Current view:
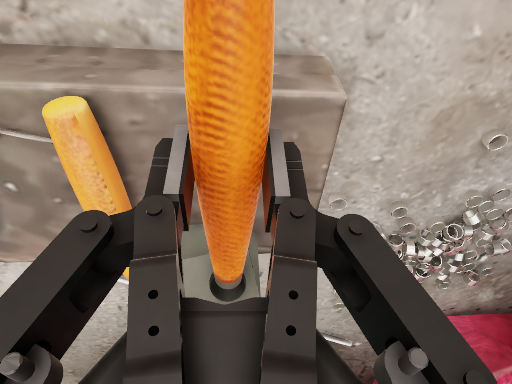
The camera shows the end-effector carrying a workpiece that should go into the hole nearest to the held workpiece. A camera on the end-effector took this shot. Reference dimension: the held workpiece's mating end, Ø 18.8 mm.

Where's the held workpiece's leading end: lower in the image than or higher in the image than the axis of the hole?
Higher

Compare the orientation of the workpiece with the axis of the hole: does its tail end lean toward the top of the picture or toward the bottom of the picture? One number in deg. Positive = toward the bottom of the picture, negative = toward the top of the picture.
-12

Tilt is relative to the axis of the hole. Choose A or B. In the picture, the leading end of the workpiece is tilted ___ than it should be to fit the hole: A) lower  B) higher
A

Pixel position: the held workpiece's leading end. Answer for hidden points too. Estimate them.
(228, 277)

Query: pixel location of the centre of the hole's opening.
(227, 282)

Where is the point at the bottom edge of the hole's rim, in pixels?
(227, 301)

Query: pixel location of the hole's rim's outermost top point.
(228, 264)

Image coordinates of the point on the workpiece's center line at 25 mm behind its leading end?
(228, 258)

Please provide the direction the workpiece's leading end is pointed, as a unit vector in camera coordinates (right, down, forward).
[-0.06, 0.63, 0.78]

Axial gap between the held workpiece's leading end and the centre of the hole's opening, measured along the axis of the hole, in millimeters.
Unclear from nearly end-on: about 0 to 9 mm. A side view would help.
